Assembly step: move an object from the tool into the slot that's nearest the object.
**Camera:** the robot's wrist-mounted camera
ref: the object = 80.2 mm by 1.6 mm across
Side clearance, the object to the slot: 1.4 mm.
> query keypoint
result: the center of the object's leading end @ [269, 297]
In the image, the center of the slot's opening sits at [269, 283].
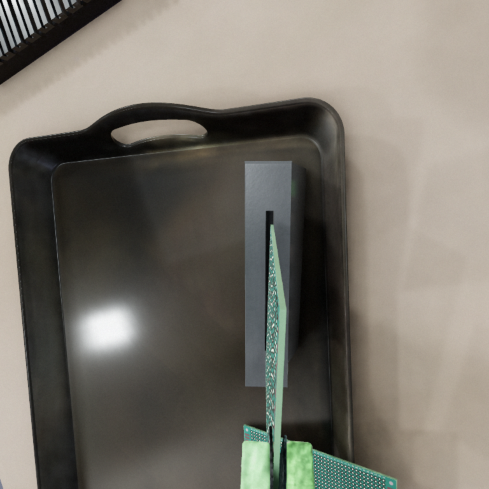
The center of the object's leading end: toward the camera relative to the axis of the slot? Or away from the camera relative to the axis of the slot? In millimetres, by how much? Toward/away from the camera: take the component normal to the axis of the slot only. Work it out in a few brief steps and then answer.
Leading end at [269, 297], slot at [269, 283]
Gap along the axis ≈ 11.7 mm
Pushed straight in, it lands at [269, 290]
Its miss has a component of 7.2 px away from the camera
Scale that way ≈ 1.68 px/mm
Offset = 7.2 / 1.68 = 4.3 mm
=> Away, 4.3 mm
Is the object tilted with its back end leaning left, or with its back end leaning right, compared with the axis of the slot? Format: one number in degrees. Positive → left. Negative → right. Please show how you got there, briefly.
Leading end at [269, 297]
50 mm back along its center line: [271, 337]
If it were straight, that would be at [270, 335]
The difference has a component of 0.4 px right
At about 2.36 px/mm, that's 0.4 / 2.36 = 0.2 mm
Its back end leans asin(0.2 / 50) = 0° that way
=> 0
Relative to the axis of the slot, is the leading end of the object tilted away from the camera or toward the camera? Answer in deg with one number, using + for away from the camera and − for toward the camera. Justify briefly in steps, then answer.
If it were straight, the object would be seen about 19° from end-on
It's seen about 20° from end-on
Its back end leans 20 - 19 = 1° away from the camera, so its leading end points toward the camera
=> -1
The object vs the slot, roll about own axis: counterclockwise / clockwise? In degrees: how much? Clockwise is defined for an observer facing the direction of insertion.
Clockwise, 1°
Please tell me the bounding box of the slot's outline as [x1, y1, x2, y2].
[264, 210, 273, 351]
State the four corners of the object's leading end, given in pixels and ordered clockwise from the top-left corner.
[270, 224], [273, 224], [268, 364], [265, 364]
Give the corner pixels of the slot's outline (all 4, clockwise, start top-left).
[265, 210], [273, 210], [272, 351], [264, 350]
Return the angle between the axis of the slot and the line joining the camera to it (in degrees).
17°
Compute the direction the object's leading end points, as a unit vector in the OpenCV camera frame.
[0.04, -0.22, 0.98]
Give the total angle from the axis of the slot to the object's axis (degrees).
1°
